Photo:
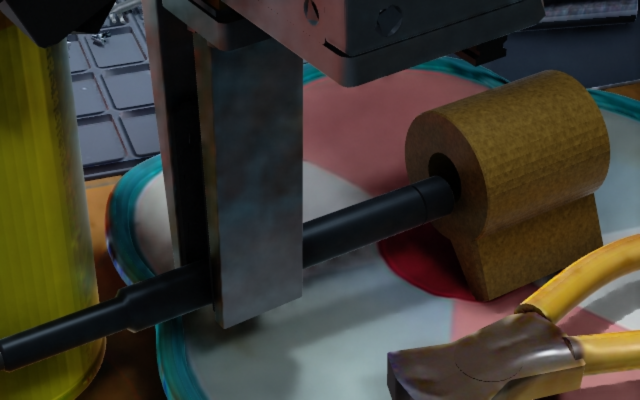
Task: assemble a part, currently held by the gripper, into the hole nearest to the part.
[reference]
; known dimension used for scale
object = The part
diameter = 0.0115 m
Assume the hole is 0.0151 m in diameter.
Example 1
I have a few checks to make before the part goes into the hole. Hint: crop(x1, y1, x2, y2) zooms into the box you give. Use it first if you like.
crop(300, 70, 480, 250)
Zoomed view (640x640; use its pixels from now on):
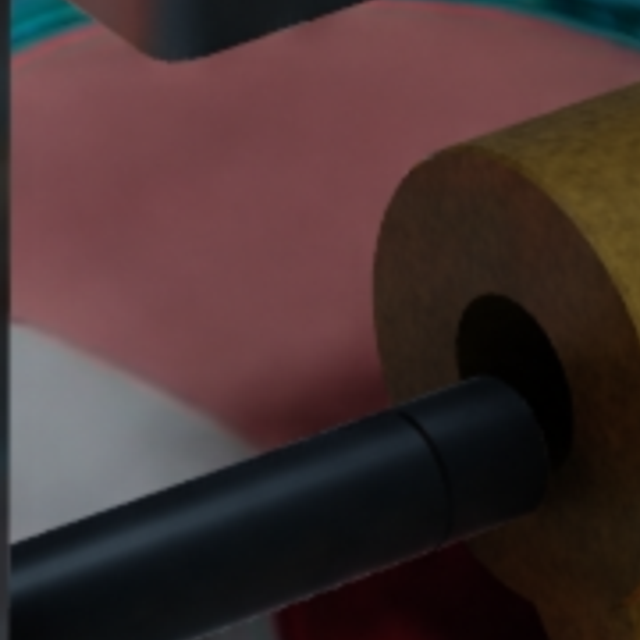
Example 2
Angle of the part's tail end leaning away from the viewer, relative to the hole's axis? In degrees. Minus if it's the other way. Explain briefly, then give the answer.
If it were straight, the part would be seen about 59° from end-on
It's seen about 57° from end-on
Its tail end leans 59 - 57 = 2° toward the viewer, so its leading end points away from the viewer
Answer: -2
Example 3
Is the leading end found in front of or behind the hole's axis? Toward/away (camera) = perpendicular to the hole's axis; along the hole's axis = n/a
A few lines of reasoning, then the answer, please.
Leading end at (507, 444), hole at (514, 385)
Gap along the axis ≈ 1.1 mm
Pushed straight in, it lands at (518, 439)
Its miss has a component of 15.6 px away from the viewer
Scale that way ≈ 6.73 px/mm
Offset = 15.6 / 6.73 = 2.3 mm
Answer: Behind
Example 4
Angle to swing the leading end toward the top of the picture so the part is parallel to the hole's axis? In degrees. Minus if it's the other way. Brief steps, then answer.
Leading end at (507, 444)
30 mm back along its center line: (192, 559)
If it were straight, that would be at (189, 565)
The difference has a component of 4.3 px toward the top of the picture
At about 13.24 px/mm, that's 4.3 / 13.24 = 0.3 mm
Its tail end leans asin(0.3 / 30) = 1° that way, so its leading end points toward the bottom of the picture
Answer: 1
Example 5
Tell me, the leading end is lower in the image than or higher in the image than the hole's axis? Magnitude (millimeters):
Lower, 4.1 mm
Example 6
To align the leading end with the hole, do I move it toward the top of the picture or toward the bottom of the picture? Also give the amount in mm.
Up, 4.1 mm
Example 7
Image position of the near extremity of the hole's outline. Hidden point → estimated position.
(563, 366)
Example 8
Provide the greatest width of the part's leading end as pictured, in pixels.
147 px
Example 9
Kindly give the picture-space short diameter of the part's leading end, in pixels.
79 px
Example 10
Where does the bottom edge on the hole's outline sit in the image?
(548, 476)
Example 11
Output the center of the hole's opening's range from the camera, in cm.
37.1 cm
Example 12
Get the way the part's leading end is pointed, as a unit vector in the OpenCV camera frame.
[0.83, -0.29, 0.47]
